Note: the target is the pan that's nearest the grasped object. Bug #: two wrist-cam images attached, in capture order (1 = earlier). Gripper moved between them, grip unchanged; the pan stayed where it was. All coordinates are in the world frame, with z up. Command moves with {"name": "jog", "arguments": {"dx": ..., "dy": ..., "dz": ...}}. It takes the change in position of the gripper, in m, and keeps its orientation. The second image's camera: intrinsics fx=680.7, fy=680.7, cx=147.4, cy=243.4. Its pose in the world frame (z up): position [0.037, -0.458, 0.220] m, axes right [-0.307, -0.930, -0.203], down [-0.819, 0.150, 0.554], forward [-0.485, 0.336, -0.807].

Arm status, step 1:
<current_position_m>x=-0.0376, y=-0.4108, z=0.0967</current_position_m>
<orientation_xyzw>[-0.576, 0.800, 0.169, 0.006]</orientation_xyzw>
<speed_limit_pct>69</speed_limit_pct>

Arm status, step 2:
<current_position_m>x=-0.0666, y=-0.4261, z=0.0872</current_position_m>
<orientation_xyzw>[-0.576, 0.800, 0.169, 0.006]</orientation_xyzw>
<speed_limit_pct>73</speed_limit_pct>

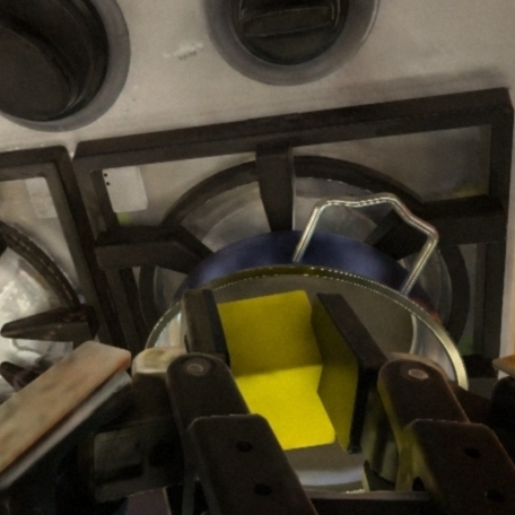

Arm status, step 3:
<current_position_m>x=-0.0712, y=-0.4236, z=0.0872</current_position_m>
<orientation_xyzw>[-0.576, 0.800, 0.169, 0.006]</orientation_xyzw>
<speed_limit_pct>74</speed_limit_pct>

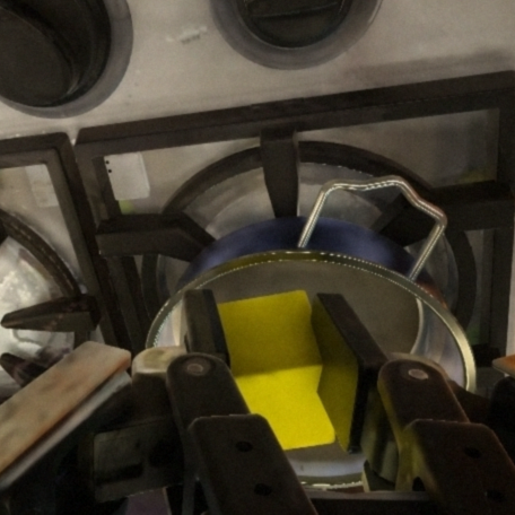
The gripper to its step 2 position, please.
{"name": "jog", "arguments": {"dx": 0.0046, "dy": -0.0025, "dz": 0.0000}}
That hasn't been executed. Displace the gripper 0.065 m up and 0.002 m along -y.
{"name": "jog", "arguments": {"dx": 0.0000, "dy": -0.0020, "dz": 0.0650}}
